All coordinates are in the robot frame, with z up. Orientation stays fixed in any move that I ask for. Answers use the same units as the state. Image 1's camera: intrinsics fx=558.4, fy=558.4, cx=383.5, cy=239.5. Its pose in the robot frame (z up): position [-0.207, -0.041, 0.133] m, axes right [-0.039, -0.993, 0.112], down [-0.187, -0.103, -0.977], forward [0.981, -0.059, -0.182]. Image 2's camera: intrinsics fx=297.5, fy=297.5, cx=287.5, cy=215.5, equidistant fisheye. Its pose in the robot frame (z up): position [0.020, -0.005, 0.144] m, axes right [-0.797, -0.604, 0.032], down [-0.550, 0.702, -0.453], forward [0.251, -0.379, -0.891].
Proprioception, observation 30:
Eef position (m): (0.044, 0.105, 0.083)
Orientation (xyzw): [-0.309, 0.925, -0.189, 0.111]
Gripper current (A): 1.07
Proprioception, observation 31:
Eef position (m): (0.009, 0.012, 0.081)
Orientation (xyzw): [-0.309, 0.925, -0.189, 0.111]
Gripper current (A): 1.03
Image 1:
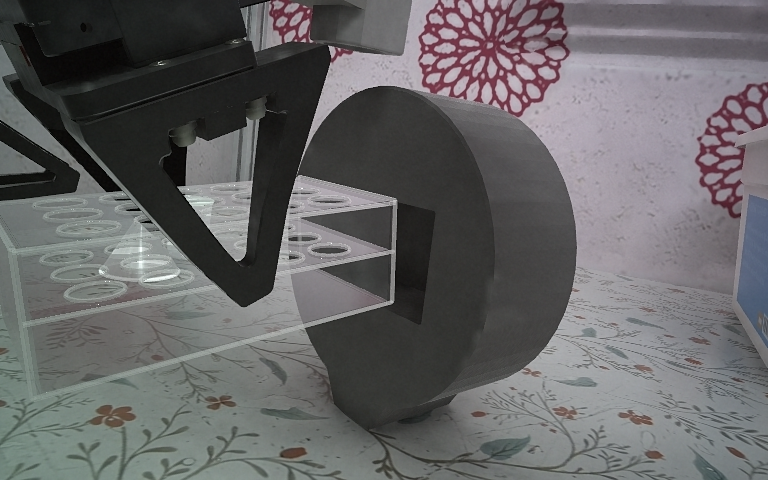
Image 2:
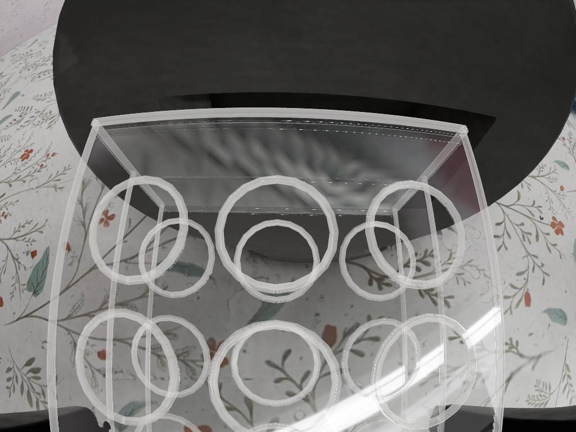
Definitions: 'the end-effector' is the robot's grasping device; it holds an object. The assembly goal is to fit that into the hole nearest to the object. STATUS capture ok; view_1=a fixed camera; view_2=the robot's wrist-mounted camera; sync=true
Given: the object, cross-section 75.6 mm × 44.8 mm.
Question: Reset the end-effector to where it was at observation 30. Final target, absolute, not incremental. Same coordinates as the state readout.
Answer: (0.044, 0.105, 0.083)
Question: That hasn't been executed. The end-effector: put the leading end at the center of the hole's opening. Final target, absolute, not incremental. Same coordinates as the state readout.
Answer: (0.001, 0.000, 0.077)
